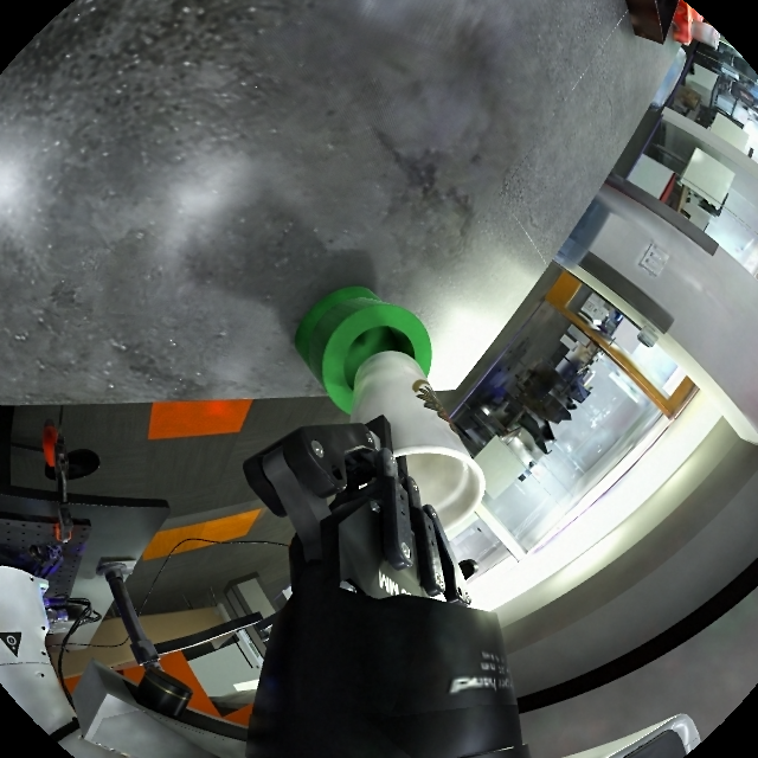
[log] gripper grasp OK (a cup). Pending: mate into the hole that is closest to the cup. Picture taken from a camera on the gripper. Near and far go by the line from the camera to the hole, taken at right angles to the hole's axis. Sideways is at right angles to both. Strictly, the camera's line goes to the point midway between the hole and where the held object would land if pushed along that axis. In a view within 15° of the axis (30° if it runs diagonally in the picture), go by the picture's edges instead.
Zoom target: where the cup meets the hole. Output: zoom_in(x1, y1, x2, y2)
zoom_in(320, 320, 560, 560)
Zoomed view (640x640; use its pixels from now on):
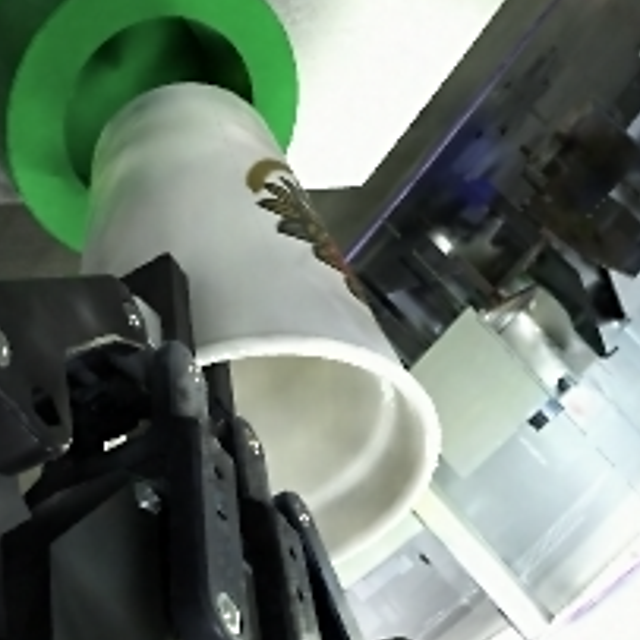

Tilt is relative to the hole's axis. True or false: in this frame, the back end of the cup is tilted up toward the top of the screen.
False

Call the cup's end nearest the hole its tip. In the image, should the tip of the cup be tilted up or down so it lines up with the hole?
down

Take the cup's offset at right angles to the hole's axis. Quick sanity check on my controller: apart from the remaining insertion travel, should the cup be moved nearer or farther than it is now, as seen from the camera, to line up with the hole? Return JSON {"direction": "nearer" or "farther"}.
{"direction": "nearer"}

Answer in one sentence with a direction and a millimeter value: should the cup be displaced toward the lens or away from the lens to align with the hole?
It should be displaced 11 mm toward the lens.

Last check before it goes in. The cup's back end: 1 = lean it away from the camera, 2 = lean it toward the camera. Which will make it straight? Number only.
1

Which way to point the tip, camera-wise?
Toward the camera.

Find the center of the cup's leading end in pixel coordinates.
[183, 162]

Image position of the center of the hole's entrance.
[162, 118]

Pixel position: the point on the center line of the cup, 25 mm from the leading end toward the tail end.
[191, 200]

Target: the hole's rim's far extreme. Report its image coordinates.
[231, 169]

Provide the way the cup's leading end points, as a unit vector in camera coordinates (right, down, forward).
[-0.08, -0.50, 0.86]

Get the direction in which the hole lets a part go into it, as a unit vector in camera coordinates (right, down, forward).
[-0.40, -0.32, 0.86]

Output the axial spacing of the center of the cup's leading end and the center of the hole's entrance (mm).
12

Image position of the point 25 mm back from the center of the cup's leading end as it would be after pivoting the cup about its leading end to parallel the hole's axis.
[215, 186]

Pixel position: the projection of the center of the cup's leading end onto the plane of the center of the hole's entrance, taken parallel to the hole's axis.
[170, 152]
